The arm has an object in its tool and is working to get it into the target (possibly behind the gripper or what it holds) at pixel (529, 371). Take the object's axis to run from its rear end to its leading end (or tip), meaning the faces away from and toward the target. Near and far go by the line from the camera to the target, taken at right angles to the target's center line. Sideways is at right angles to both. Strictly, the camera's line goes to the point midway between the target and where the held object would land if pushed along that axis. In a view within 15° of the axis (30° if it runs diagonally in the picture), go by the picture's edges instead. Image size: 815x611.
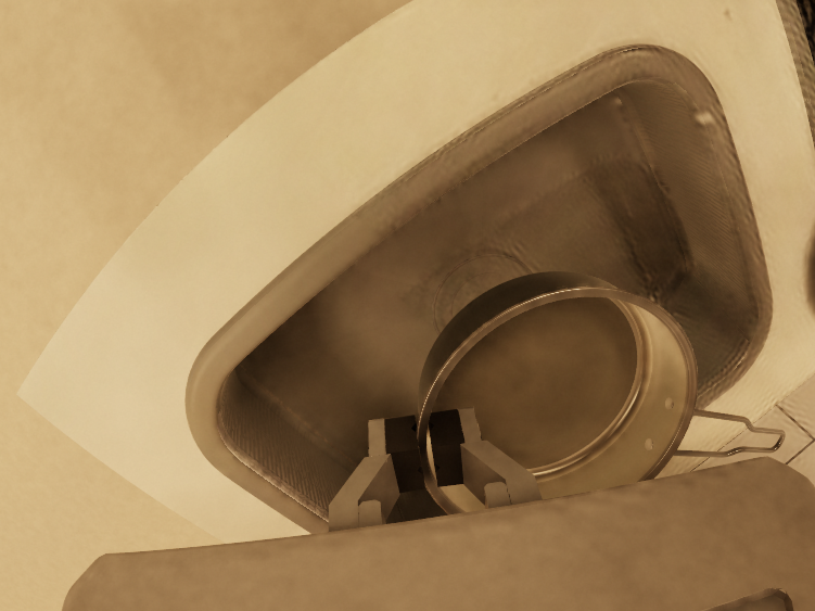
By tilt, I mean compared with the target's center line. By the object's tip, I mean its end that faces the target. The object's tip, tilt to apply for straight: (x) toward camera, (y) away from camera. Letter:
x
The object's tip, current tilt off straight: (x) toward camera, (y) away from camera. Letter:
y
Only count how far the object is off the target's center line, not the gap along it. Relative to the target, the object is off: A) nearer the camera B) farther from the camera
A
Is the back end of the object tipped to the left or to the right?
left
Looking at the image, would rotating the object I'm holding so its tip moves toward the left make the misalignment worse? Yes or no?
No
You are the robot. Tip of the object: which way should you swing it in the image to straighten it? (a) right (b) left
b
